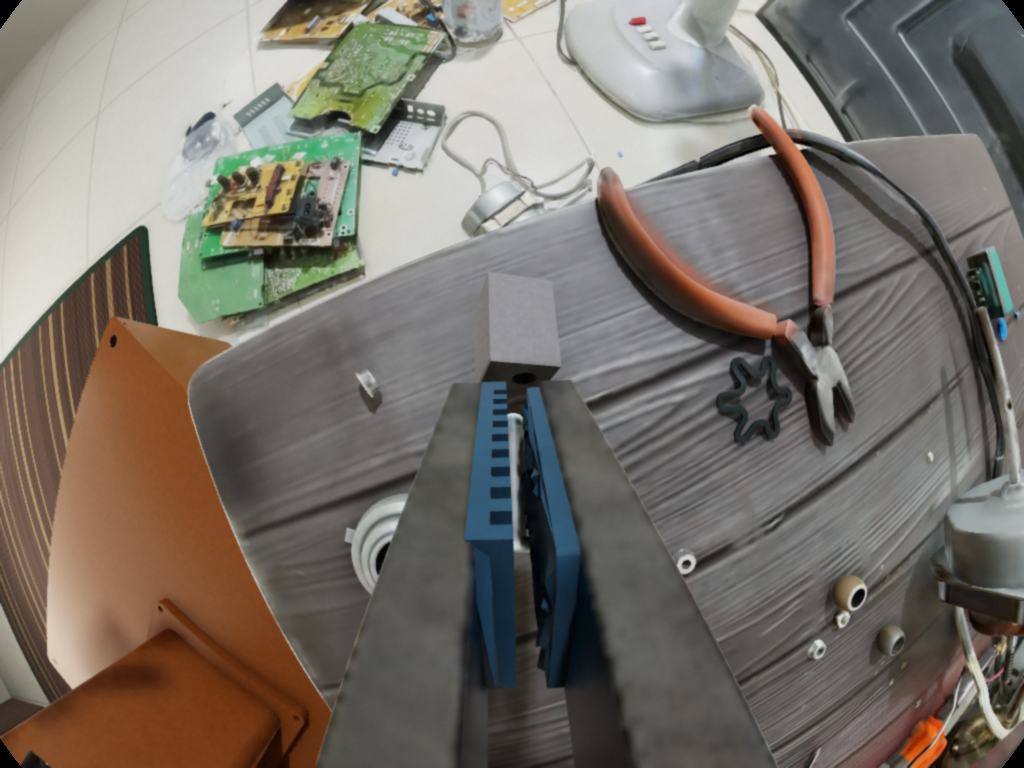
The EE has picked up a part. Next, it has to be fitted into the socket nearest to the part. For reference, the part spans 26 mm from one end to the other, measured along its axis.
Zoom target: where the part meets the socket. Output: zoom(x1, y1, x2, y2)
zoom(430, 290, 730, 590)
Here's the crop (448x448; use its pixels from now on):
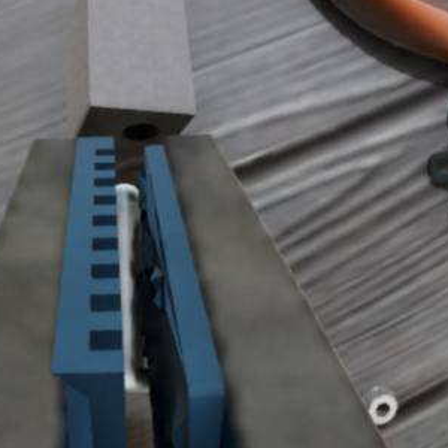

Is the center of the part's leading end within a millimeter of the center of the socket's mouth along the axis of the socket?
No

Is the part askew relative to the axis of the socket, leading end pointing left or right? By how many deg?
1 degree right

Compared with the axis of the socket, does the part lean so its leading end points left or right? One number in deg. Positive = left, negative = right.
-1

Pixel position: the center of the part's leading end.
(123, 188)

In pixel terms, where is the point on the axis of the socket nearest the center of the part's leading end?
(143, 174)

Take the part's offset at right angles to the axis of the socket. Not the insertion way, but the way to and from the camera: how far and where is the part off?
5 mm too far from the camera

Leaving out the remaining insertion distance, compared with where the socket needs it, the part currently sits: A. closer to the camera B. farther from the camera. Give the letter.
B

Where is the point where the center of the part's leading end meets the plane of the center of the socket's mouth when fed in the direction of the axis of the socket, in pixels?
(121, 148)

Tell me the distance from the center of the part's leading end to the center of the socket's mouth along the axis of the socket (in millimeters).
6

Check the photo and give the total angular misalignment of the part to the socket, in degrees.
1
